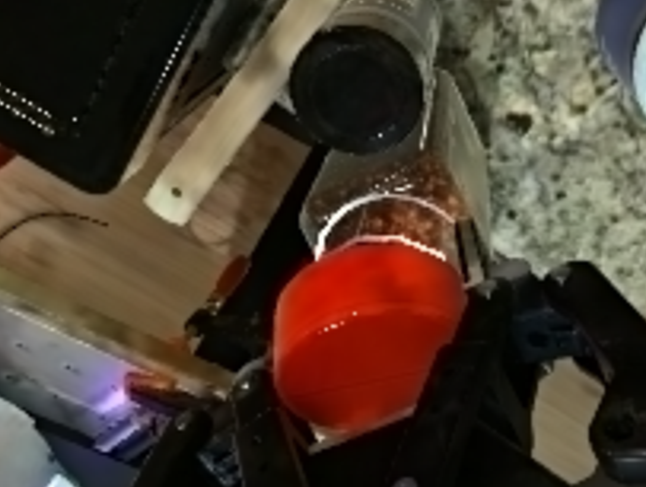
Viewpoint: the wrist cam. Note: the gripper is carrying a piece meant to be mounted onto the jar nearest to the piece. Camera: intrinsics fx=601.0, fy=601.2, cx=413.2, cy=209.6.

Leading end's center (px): [374, 313]
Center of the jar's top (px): [386, 303]
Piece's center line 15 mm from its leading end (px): [379, 356]
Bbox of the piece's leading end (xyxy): [275, 243, 468, 371]
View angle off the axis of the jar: 39°
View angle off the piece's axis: 51°
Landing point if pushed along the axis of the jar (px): [379, 290]
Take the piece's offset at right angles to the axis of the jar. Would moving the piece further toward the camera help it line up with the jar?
No
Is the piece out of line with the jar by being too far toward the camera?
Yes
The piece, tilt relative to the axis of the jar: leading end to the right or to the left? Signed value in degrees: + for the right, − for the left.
-14
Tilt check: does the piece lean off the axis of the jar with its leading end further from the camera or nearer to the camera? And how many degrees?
10° nearer
